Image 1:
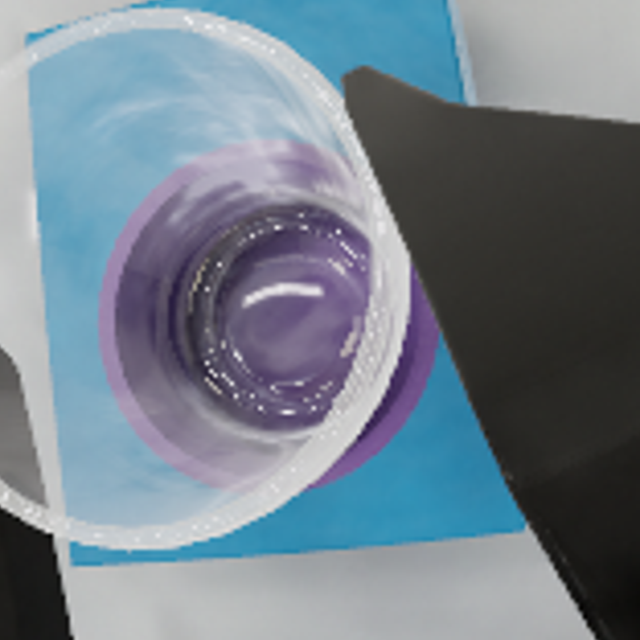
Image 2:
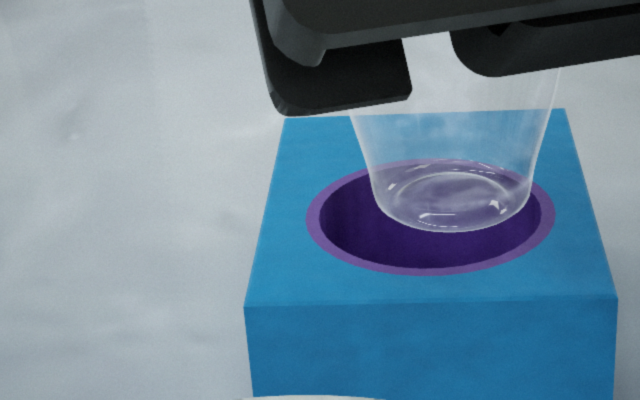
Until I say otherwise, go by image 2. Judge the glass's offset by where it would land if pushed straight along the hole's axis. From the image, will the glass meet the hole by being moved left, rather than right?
Yes
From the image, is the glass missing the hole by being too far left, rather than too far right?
No
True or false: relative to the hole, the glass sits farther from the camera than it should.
False
